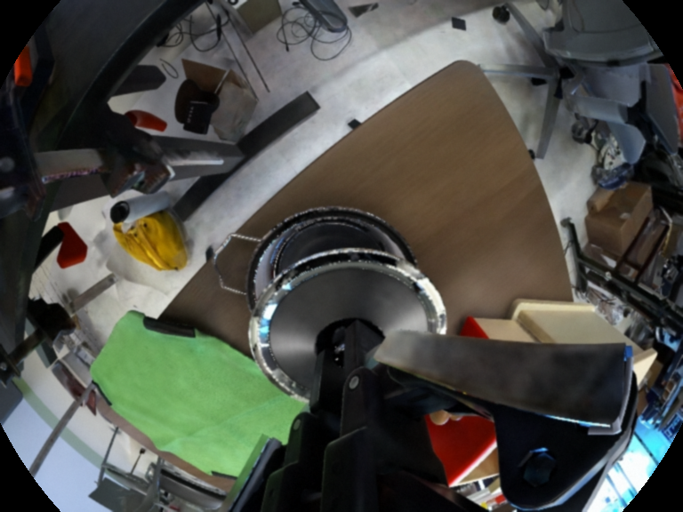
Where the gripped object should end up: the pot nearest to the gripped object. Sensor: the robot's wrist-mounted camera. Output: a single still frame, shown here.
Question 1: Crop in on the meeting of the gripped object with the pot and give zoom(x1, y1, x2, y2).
zoom(110, 150, 440, 480)
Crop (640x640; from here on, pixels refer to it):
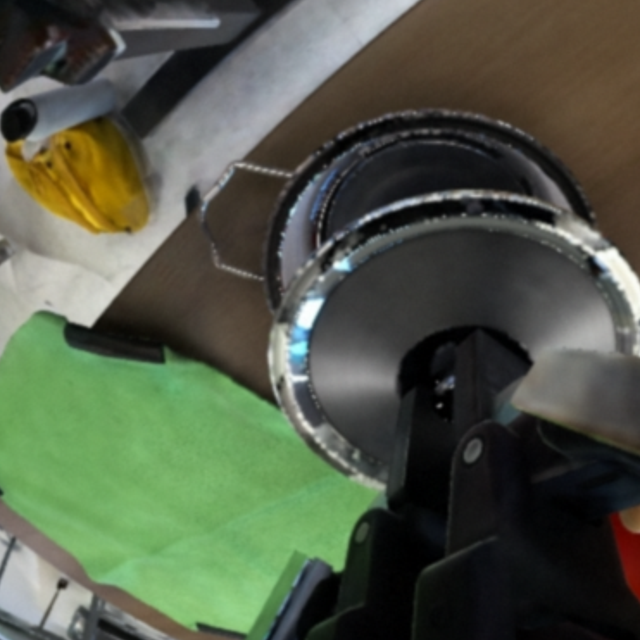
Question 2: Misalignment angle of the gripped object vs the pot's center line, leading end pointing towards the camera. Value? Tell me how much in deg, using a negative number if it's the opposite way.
-1
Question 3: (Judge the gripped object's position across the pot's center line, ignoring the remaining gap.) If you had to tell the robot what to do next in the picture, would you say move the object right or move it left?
I'd say move it left.
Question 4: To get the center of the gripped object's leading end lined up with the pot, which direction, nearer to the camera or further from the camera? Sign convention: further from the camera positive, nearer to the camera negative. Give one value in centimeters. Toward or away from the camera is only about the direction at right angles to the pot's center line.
-1.3
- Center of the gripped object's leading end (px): (464, 374)
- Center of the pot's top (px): (433, 285)
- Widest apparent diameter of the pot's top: 344 px
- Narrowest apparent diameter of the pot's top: 303 px
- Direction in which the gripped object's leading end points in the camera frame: [-0.05, -0.32, 0.94]
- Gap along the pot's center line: 2.5 cm
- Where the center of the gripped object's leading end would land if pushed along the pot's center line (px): (458, 321)
